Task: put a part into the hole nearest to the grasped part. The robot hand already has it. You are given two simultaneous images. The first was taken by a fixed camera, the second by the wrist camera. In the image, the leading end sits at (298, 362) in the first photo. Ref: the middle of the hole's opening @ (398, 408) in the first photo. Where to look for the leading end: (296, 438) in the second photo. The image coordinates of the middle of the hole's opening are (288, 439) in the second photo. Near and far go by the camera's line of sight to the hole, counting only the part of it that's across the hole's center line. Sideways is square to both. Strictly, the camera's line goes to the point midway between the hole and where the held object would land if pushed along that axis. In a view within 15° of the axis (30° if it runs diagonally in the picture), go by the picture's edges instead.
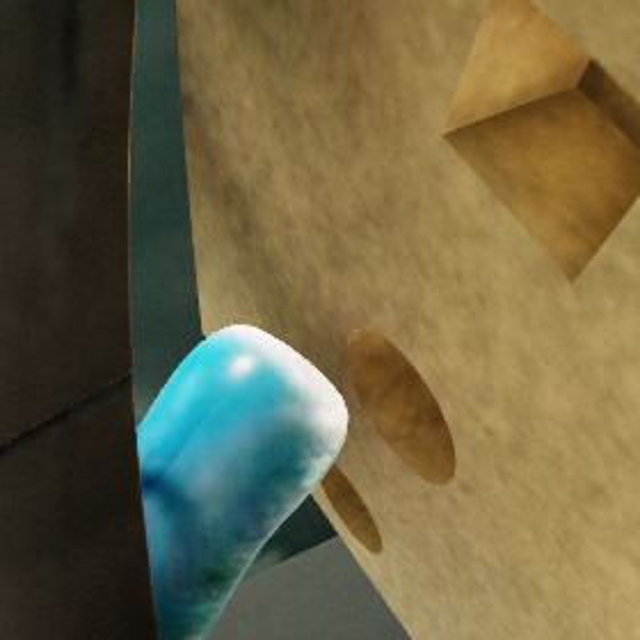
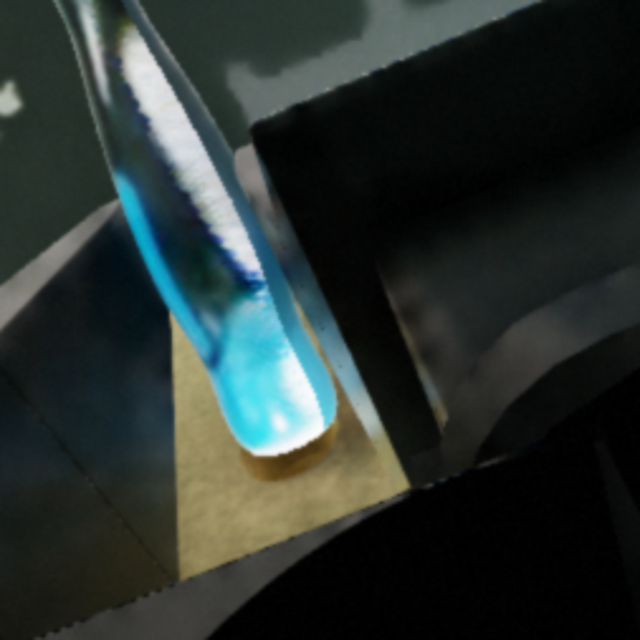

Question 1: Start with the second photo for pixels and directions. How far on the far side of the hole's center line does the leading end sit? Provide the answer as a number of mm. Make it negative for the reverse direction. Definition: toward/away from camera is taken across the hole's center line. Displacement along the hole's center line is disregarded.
-9

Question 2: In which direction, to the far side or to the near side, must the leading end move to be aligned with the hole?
far side

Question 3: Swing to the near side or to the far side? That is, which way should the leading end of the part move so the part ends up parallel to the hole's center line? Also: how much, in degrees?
far side, 22°

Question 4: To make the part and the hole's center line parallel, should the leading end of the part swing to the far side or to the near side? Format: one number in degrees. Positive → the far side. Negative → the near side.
22
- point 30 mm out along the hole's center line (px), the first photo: (132, 573)
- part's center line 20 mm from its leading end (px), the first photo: (168, 528)
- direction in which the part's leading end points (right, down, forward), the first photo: [0.61, -0.79, 0.12]
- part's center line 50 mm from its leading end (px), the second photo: (158, 133)
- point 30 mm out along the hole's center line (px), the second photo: (211, 299)
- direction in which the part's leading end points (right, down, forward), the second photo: [0.39, 0.91, 0.14]
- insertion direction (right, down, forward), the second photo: [0.35, 0.79, 0.50]
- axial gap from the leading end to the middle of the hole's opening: 6 mm
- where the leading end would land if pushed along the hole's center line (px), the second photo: (311, 466)
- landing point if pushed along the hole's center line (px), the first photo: (353, 331)
